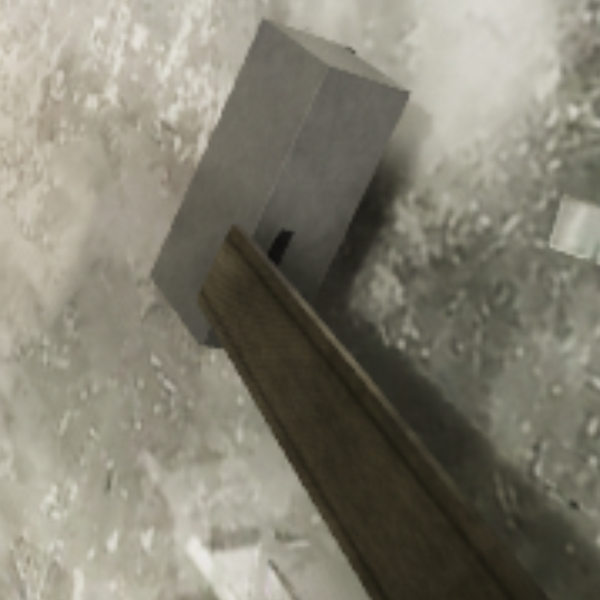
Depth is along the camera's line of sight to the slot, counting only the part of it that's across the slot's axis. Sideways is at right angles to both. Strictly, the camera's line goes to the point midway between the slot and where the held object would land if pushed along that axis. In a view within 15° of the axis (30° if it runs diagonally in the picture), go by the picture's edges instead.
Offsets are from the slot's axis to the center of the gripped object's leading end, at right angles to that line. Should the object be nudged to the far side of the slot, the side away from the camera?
Yes
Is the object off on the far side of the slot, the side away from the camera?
No
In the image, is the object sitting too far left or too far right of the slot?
Left
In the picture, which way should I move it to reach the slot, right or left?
right
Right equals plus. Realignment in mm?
6.0 mm
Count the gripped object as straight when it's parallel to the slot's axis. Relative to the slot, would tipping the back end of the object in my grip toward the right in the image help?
Yes
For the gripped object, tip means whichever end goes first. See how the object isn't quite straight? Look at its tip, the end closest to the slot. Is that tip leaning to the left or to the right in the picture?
Right
